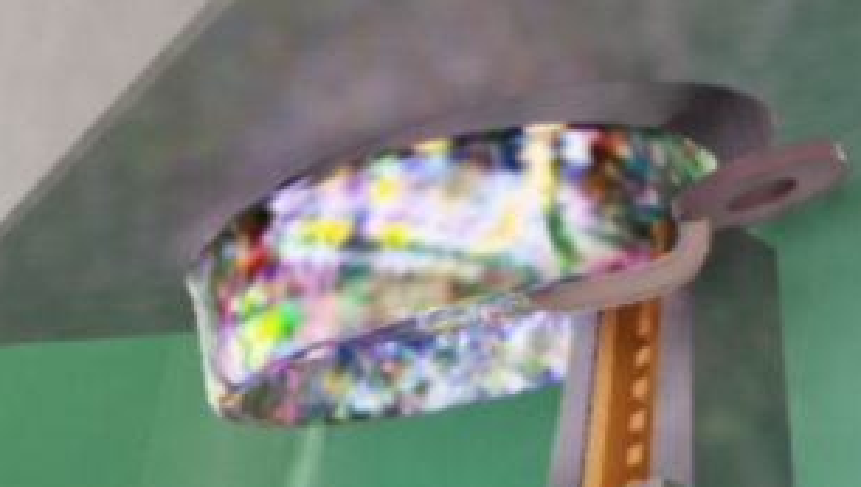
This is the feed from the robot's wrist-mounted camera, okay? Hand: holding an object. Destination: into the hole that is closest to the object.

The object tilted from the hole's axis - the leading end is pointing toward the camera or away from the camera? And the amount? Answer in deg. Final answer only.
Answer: away, 1.0°
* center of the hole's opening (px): (523, 196)
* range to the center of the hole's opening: 17.3 cm
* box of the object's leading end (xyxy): [191, 114, 709, 303]
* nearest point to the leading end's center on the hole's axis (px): (526, 206)
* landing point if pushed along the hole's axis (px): (465, 211)
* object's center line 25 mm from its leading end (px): (504, 389)
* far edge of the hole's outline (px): (533, 260)
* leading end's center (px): (467, 221)
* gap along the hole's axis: 1.6 mm
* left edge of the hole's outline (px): (250, 257)
